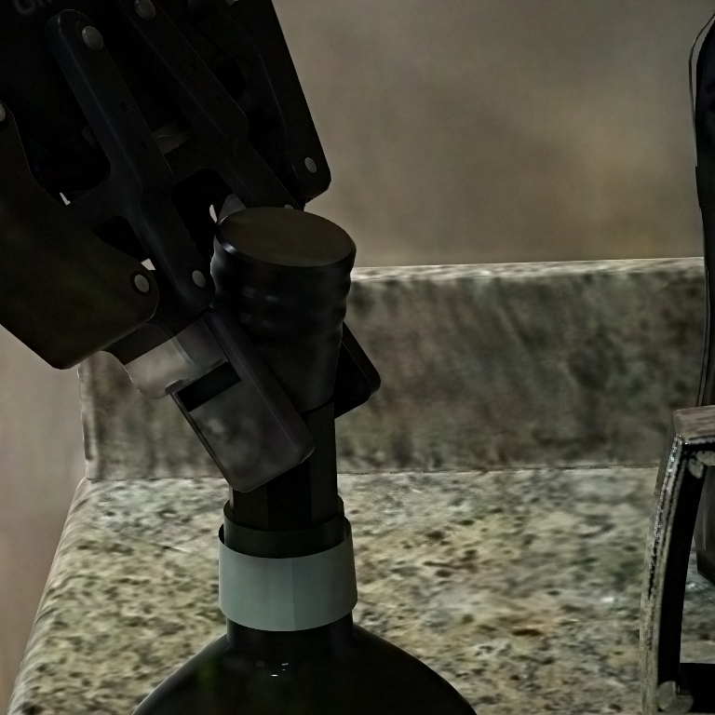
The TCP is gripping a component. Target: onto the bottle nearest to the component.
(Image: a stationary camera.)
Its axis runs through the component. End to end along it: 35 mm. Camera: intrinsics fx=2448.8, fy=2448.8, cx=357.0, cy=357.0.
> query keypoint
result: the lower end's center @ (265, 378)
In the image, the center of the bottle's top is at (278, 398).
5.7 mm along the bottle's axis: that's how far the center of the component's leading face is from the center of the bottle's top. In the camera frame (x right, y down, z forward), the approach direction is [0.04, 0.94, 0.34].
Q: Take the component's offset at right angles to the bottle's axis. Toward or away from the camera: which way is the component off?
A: Toward the camera
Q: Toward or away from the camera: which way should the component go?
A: Away from the camera
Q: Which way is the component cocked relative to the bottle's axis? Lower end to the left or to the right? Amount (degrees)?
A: left, 10.2°
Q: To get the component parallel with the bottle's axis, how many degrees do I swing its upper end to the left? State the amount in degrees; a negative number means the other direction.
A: 10.2
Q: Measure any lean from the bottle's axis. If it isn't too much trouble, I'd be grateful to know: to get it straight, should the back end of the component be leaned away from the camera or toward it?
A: Away
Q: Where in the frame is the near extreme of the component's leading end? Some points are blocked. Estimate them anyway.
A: (264, 413)
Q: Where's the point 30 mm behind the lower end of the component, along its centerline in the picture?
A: (283, 258)
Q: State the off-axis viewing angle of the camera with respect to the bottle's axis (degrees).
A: 69.0°
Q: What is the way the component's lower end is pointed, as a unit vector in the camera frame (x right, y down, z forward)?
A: [-0.15, 0.87, 0.47]
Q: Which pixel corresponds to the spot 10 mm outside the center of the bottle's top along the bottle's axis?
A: (276, 356)
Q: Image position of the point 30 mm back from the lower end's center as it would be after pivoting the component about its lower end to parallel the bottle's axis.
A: (258, 250)
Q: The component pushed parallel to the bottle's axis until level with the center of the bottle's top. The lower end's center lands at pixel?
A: (266, 402)
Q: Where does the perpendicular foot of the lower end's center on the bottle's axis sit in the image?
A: (277, 375)
